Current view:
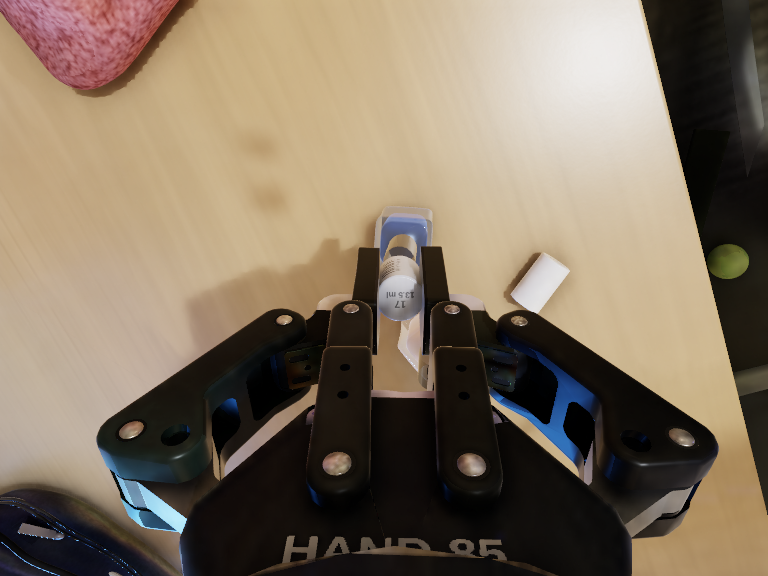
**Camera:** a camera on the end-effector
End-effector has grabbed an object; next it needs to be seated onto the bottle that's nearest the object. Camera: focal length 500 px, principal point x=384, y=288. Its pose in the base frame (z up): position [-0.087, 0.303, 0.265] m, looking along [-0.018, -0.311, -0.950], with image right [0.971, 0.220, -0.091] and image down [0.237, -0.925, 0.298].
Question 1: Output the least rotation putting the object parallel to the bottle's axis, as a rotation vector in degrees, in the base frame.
[1, -4, 0]
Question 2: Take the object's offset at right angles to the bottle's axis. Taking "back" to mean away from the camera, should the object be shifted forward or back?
forward
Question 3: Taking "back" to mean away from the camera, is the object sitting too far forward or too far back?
too far back
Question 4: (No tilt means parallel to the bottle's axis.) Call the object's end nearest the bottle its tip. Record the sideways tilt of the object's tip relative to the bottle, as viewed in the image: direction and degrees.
Left, 4.0°
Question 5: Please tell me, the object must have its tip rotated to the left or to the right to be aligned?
To the right.
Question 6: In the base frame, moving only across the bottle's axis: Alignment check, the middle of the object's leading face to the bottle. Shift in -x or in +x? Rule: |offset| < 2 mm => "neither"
neither
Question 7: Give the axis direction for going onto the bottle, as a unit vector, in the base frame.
[0.00, 0.00, -1.00]
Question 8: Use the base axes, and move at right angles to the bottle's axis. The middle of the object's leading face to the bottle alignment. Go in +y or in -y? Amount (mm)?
+y, 3 mm
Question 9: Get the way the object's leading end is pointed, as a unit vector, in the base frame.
[-0.07, -0.02, -1.00]
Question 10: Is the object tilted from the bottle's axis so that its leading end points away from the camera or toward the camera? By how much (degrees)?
Away, 1.3°
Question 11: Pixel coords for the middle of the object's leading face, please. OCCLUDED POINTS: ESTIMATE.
x=399, y=276
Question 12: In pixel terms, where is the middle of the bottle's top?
x=399, y=261
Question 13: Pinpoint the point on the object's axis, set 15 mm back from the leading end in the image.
x=399, y=288
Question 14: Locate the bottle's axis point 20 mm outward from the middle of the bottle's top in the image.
x=395, y=275
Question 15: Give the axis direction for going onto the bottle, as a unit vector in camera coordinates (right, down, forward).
[0.09, -0.30, 0.95]
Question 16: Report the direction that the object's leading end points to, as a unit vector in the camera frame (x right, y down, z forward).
[0.02, -0.29, 0.96]
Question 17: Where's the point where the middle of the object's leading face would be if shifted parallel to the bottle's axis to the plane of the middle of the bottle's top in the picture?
x=401, y=269
